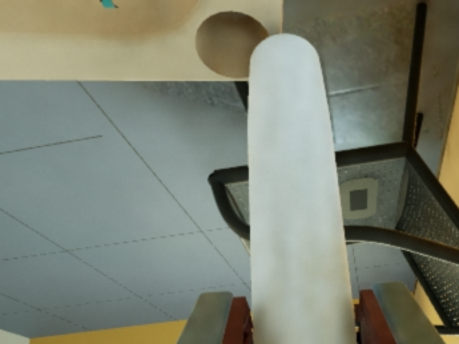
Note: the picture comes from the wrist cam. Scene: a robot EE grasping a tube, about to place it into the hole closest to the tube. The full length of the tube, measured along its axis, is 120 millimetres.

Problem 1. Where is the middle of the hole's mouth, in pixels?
(234, 46)

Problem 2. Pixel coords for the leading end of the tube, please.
(284, 65)

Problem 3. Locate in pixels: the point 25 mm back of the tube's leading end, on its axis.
(291, 157)

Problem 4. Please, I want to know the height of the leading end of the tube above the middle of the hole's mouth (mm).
3.7

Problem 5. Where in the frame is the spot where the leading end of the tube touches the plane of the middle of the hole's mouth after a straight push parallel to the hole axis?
(284, 52)

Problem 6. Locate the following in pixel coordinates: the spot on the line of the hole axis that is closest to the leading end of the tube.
(234, 60)

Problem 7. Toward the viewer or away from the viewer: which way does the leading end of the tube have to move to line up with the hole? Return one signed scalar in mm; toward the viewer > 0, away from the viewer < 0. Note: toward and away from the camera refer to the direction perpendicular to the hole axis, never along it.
1.3

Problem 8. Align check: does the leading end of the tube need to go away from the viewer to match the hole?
no

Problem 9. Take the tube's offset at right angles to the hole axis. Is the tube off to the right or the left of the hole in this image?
The right

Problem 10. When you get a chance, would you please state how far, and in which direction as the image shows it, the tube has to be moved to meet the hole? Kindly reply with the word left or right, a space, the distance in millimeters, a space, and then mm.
left 10.7 mm

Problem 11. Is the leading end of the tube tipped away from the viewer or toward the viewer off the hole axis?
away

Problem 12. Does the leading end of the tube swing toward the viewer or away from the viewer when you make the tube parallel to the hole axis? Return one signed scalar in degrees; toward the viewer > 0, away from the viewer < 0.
3.7
